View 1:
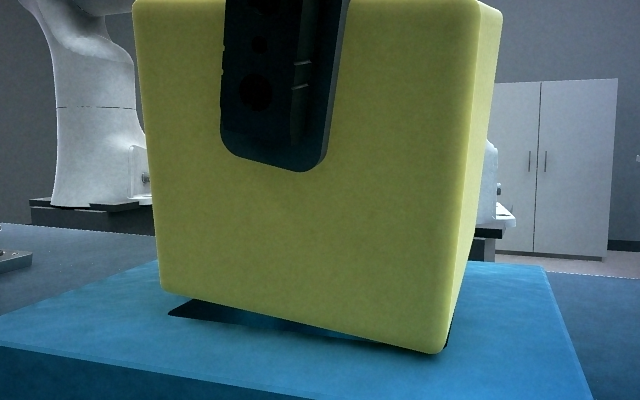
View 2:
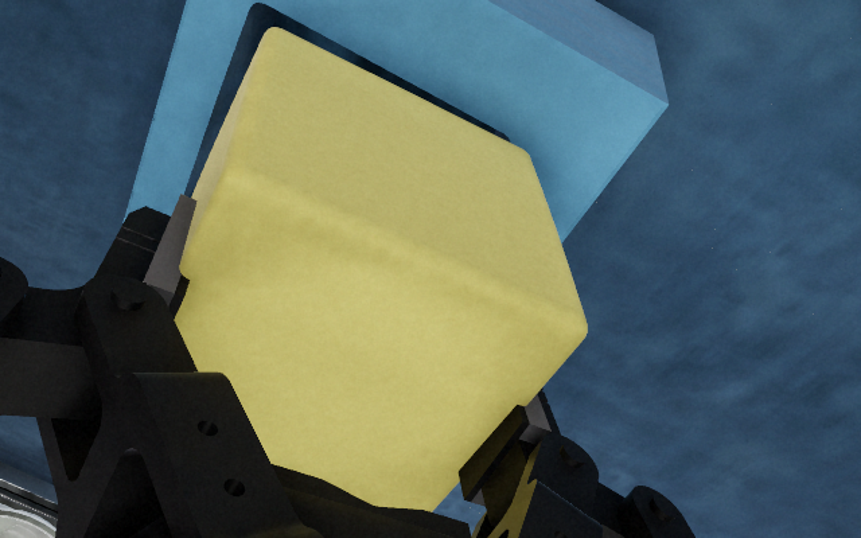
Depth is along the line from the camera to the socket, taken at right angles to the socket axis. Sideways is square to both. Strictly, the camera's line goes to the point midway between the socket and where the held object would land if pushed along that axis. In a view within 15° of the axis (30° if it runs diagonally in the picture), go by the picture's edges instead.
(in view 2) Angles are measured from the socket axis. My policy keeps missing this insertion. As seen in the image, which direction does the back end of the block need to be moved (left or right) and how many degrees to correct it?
Left, 11 degrees
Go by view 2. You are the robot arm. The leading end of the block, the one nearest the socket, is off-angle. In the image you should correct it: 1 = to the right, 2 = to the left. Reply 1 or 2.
1
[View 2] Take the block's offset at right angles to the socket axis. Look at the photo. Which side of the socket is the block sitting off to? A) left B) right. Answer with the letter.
B
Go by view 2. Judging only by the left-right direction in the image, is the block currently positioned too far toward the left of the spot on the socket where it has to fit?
No
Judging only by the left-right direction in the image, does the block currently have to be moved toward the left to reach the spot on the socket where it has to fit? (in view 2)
Yes
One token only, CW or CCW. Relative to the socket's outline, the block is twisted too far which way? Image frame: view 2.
CW
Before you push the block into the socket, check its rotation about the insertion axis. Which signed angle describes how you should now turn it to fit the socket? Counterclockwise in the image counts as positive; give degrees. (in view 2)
+2°
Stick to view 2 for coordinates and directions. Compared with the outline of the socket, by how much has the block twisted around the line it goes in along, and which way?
Clockwise, 2°.
